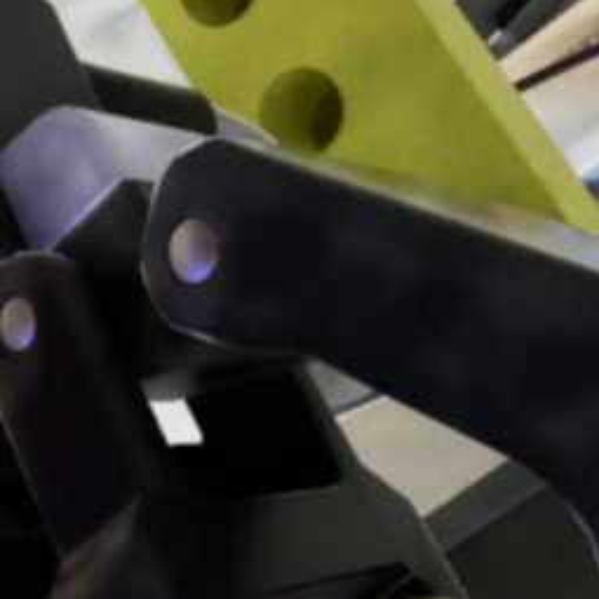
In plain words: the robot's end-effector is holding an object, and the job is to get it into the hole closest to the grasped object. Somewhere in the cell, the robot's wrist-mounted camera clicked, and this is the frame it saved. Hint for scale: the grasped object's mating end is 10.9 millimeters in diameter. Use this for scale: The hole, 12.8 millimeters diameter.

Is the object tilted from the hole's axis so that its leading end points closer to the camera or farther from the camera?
Closer

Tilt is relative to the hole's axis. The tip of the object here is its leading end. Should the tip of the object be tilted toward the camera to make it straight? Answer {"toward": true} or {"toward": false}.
{"toward": false}

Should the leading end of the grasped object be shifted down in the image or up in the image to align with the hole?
Up

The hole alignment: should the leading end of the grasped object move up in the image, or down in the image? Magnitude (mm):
6 mm up

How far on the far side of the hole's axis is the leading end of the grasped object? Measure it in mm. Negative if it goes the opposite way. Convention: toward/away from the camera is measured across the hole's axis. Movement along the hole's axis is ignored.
2

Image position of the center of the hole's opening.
(300, 112)

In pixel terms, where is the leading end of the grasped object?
(269, 151)

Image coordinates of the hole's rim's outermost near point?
(342, 122)

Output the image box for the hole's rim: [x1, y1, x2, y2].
[258, 66, 343, 159]

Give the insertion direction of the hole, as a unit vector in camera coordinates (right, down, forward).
[0.45, 0.07, 0.89]

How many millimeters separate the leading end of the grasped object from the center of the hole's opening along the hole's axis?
2 mm

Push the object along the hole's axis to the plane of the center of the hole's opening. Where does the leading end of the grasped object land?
(275, 152)

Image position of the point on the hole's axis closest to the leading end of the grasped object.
(294, 110)
